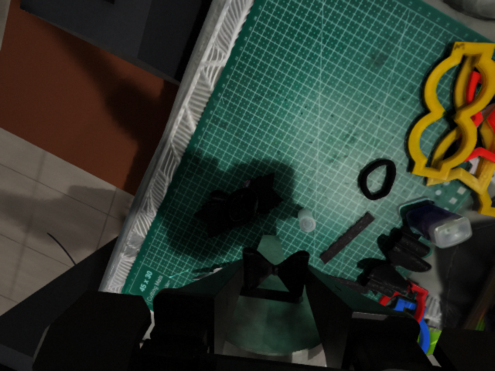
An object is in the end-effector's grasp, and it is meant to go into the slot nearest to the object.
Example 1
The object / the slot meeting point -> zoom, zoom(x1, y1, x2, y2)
zoom(200, 200, 320, 320)
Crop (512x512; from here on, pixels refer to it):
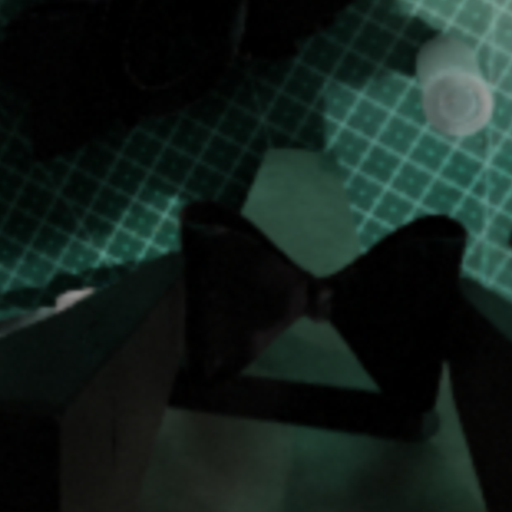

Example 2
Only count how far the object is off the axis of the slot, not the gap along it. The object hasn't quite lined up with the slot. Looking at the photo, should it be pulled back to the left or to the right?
It should be pulled back to the left.

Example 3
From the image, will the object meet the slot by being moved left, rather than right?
Yes

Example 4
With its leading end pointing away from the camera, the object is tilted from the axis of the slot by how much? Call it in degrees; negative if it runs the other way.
3
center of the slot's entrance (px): x=285, y=402
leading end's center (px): x=308, y=387
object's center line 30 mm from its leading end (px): x=321, y=238
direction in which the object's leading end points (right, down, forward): [-0.04, 0.96, 0.27]
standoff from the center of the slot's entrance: 3.1 mm
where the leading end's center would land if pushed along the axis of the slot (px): x=307, y=402
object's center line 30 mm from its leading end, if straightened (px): x=321, y=234
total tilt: 3 deg
